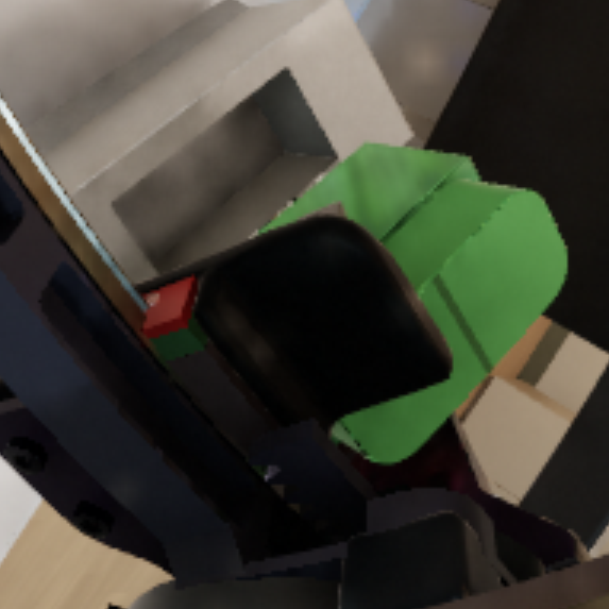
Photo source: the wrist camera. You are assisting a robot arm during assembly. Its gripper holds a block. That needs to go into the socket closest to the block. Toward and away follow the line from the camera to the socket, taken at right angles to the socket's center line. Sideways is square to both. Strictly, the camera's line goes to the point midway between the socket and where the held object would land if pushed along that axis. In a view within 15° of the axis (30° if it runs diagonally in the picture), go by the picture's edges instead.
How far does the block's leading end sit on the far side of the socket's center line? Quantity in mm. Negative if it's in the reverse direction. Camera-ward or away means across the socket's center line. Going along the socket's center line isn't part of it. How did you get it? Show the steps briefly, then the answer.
Leading end at (307, 264), socket at (233, 180)
Gap along the axis ≈ 25.9 mm
Pushed straight in, it lands at (253, 247)
Its miss has a component of 36.2 px away from the camera
Scale that way ≈ 3.21 px/mm
Offset = 36.2 / 3.21 = 11.3 mm
Answer: +11.3
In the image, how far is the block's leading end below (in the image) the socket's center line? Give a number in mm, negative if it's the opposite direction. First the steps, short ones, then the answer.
Leading end at (307, 264), socket at (233, 180)
Gap along the axis ≈ 25.9 mm
Pushed straight in, it lands at (253, 247)
Its miss has a component of 59.4 px down in the image
Scale that way ≈ 3.69 px/mm
Offset = 59.4 / 3.69 = 16.1 mm
Answer: +16.1
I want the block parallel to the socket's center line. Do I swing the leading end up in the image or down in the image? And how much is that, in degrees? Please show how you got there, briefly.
Leading end at (307, 264)
50 mm back along its center line: (440, 317)
If it were straight, that would be at (453, 305)
The difference has a component of 14.2 px down in the image
At about 5.03 px/mm, that's 14.2 / 5.03 = 2.8 mm
Its back end leans asin(2.8 / 50) = 3° that way, so its leading end points up in the image
Answer: down, 3 degrees
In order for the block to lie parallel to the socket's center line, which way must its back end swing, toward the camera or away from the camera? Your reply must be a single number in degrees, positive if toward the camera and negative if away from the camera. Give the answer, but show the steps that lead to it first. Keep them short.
Leading end at (307, 264)
50 mm back along its center line: (440, 317)
If it were straight, that would be at (453, 305)
The difference has a component of 9.3 px toward the camera
At about 3.53 px/mm, that's 9.3 / 3.53 = 2.6 mm
Its back end leans asin(2.6 / 50) = 3° that way, so its leading end points away from the camera
Answer: -3
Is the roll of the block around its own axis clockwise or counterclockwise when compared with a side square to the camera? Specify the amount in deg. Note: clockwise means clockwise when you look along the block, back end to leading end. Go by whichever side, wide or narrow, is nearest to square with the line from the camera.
clockwise, 29 degrees
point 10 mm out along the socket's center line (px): (252, 184)
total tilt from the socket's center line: 4 degrees
